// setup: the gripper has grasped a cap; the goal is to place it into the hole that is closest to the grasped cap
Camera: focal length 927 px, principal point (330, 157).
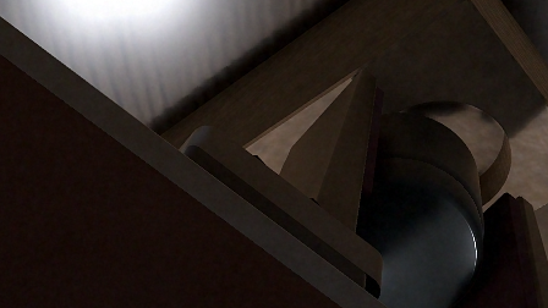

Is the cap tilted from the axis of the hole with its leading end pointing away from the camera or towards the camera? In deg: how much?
away, 10°
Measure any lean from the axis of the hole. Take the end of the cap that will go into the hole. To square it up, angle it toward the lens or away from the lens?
Toward the lens
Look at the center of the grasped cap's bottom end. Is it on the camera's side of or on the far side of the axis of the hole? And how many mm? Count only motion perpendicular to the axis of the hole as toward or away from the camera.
camera's side, 9.6 mm
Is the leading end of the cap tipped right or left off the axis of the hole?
right
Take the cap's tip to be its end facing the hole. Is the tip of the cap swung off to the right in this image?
Yes.
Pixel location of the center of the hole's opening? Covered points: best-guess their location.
(438, 163)
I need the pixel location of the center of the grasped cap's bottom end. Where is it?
(399, 185)
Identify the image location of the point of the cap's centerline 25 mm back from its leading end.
(396, 249)
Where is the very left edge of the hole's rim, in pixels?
(365, 172)
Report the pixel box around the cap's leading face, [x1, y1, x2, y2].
[322, 113, 478, 252]
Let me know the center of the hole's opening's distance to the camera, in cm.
20.6 cm
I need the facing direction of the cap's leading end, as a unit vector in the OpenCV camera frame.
[0.09, -0.42, 0.90]
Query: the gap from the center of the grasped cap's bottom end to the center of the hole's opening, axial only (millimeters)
19.3 mm
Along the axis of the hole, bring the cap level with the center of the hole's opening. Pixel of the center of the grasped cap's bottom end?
(394, 132)
